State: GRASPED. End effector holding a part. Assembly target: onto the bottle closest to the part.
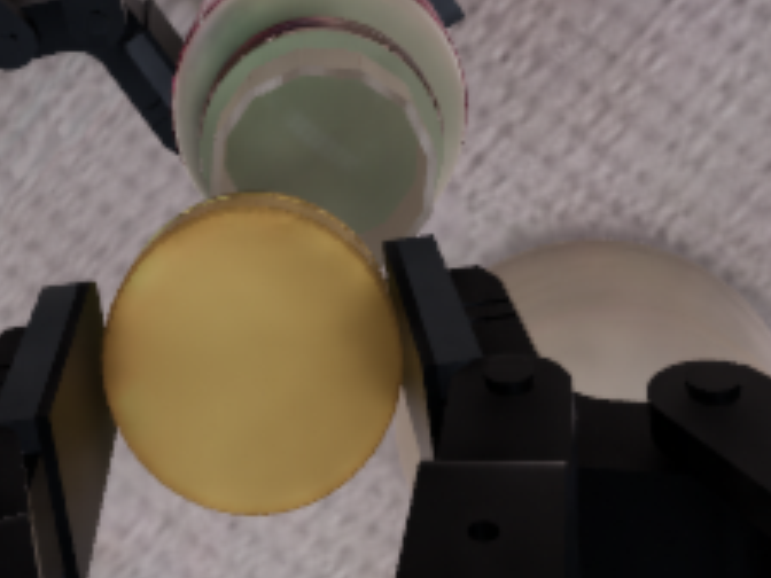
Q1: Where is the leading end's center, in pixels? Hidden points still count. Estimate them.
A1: (255, 333)
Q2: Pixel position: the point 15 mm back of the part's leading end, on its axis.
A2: (252, 356)
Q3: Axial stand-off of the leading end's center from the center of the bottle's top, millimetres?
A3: 11.3 mm
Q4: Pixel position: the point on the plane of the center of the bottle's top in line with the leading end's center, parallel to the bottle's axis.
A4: (258, 299)
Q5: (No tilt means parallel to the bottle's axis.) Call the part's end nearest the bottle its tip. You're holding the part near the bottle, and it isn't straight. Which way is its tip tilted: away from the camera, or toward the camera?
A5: away
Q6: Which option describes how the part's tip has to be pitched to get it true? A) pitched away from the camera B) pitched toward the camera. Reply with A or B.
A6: B
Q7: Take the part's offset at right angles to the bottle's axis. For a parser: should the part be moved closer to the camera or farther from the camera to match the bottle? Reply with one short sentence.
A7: It should be moved closer to the camera.
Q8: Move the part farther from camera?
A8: No
